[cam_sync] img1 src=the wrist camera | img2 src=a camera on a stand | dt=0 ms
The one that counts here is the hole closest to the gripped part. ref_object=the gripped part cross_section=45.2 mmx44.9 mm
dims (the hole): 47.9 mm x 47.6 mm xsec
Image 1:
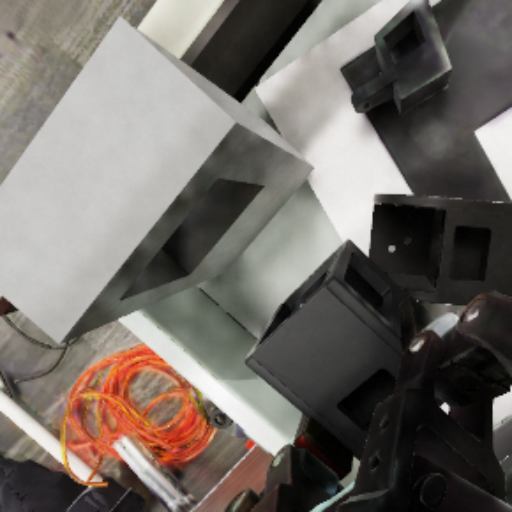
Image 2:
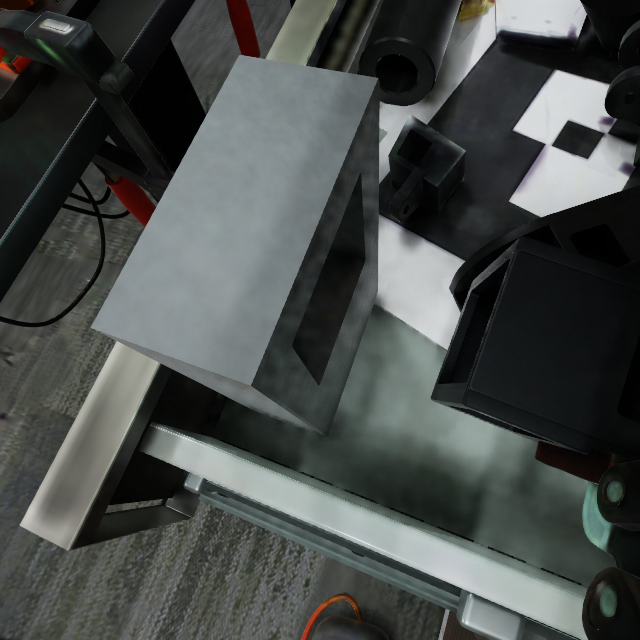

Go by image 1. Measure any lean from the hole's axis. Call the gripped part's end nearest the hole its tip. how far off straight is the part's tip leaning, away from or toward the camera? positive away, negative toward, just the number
-6.6°
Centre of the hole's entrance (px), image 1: (201, 235)
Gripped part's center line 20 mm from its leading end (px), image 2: (535, 354)
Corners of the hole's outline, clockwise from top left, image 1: (217, 177), (265, 185), (190, 274), (117, 301)
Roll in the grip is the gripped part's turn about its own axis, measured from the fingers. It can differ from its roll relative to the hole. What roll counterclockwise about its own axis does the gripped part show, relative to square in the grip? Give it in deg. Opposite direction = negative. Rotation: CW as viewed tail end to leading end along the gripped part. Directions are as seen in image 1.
+1.4
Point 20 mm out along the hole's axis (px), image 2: (405, 312)
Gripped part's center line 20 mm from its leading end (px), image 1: (339, 330)
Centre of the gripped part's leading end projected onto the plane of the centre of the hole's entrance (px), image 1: (222, 224)
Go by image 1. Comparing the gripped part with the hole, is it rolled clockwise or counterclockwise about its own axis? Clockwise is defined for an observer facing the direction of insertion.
Counterclockwise
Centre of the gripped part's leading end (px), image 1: (300, 294)
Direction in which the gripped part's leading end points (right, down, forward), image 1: [-0.72, -0.68, -0.15]
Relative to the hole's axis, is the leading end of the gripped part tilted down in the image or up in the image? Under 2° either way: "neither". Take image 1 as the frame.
neither
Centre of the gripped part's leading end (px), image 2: (468, 329)
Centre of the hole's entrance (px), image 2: (337, 292)
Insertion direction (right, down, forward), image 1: [-0.74, -0.67, -0.04]
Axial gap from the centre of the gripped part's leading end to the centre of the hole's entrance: 38.2 mm
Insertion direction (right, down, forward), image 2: [-0.93, -0.29, 0.23]
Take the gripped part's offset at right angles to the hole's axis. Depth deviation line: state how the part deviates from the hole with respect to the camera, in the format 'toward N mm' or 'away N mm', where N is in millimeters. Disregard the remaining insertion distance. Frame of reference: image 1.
away 9.2 mm
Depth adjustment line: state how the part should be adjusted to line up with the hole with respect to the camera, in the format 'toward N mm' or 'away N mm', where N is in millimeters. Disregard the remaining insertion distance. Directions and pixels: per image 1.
toward 9.2 mm
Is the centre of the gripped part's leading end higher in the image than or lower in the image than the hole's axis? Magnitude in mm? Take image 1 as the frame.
7.8 mm higher
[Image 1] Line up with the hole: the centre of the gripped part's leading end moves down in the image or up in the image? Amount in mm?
7.8 mm down
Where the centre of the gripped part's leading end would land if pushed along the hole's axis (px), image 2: (345, 293)
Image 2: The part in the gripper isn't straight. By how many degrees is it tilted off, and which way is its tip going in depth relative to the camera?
5.0°, tip toward the camera
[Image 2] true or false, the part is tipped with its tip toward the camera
true
